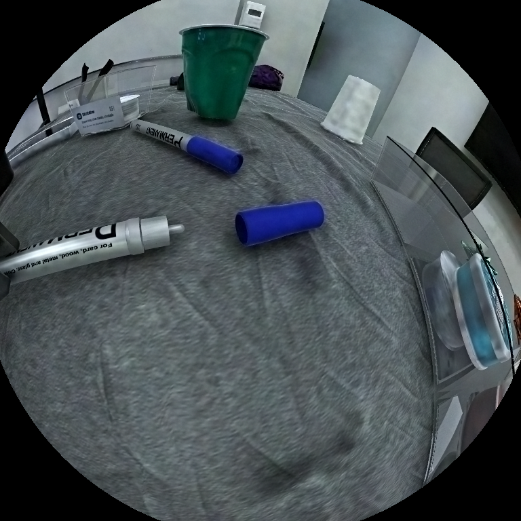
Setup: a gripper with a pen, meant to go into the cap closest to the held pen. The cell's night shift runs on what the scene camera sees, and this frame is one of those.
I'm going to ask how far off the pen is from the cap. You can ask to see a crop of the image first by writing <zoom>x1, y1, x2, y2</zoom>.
<zoom>100, 140, 310, 350</zoom>
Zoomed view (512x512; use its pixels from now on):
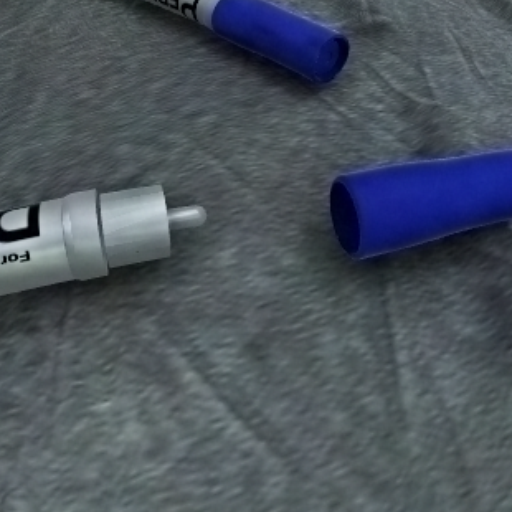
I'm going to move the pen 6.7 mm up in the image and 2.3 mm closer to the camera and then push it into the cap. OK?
No. That move goes the wrong way. Tilt the pen's back end 5.2 deg down in the image and 7.0 deg farther from the camera, pivoting on its leading end. Move the pen 6.7 mm down in the image and 2.3 mm closer to the camera. Then push it straight in.
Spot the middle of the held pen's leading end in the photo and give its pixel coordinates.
(206, 214)
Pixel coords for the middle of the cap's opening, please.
(344, 218)
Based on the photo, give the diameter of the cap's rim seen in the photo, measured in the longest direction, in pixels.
74
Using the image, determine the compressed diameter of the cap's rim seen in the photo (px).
25
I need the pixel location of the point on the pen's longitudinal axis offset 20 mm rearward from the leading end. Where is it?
(98, 232)
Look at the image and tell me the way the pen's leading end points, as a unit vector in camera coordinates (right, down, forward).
[0.84, -0.19, 0.51]
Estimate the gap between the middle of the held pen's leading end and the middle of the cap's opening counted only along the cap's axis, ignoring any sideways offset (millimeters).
24.9
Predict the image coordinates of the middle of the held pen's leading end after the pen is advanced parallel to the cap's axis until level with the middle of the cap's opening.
(333, 185)
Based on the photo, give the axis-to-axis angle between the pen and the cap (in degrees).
8.7
